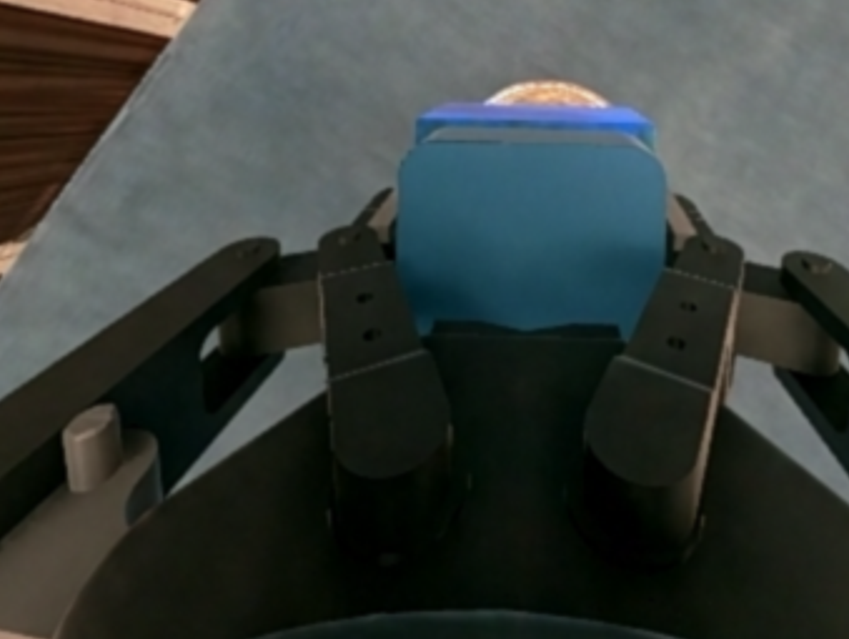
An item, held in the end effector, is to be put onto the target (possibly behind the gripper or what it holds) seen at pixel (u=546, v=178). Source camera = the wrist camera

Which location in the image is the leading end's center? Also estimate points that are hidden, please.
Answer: [535, 198]
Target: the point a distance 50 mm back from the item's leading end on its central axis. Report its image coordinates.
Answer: [530, 263]
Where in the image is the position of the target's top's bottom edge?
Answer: [546, 282]
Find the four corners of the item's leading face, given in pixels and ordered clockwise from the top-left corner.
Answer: [444, 102], [631, 107], [626, 294], [440, 288]
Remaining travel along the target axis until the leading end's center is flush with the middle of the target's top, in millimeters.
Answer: Can't tell exactly from nearly end-on: probably 36 to 58 mm. A side view would settle it.
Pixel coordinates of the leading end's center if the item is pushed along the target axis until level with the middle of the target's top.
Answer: [537, 180]
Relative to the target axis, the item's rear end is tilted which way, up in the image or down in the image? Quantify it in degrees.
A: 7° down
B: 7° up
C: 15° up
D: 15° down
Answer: A
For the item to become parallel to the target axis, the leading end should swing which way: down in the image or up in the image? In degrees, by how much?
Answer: Down, 7°
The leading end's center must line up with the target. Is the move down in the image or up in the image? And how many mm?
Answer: Up, 1.1 mm
